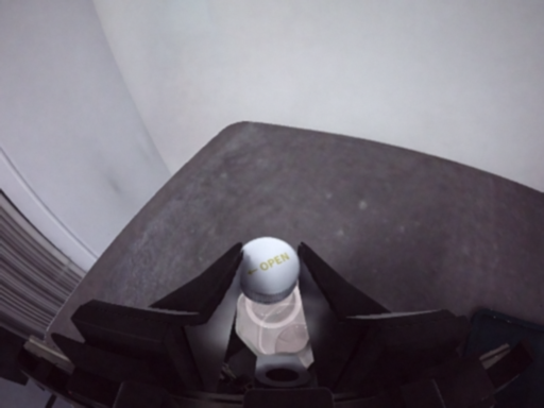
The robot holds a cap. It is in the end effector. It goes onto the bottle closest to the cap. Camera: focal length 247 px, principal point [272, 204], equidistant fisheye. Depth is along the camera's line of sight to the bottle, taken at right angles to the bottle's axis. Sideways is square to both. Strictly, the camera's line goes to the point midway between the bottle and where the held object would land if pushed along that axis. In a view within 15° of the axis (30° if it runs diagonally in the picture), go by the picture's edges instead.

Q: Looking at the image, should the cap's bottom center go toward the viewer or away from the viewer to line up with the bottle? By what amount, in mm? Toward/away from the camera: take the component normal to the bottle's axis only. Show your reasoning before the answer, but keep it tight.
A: Bottom at [266, 276], bottle at [268, 292]
Gap along the axis ≈ 3.7 mm
Pushed straight on, it lands at [268, 279]
Its miss has a component of 11.2 px away from the viewer
Scale that way ≈ 1.76 px/mm
Offset = 11.2 / 1.76 = 6.4 mm
Final answer: toward, 6.4 mm

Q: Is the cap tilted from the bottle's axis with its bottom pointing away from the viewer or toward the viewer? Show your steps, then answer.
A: Bottom at [266, 276]
10 mm back along its center line: [267, 268]
If it were straight, that would be at [262, 267]
The difference has a component of 2.4 px toward the viewer
At about 1.85 px/mm, that's 2.4 / 1.85 = 1.3 mm
Its back end leans asin(1.3 / 10) = 7° that way, so its bottom points away from the viewer
Final answer: away

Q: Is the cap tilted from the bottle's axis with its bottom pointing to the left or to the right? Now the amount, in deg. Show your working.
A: Bottom at [266, 276]
10 mm back along its center line: [267, 268]
If it were straight, that would be at [262, 267]
The difference has a component of 4.1 px to the right
At about 2.13 px/mm, that's 4.1 / 2.13 = 1.9 mm
Its back end leans asin(1.9 / 10) = 11° that way, so its bottom points to the left
Final answer: left, 11°

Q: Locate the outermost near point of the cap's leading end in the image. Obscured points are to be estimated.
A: [279, 302]

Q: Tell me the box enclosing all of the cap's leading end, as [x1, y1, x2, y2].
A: [237, 251, 296, 304]

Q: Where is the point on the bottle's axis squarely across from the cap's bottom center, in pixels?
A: [266, 289]
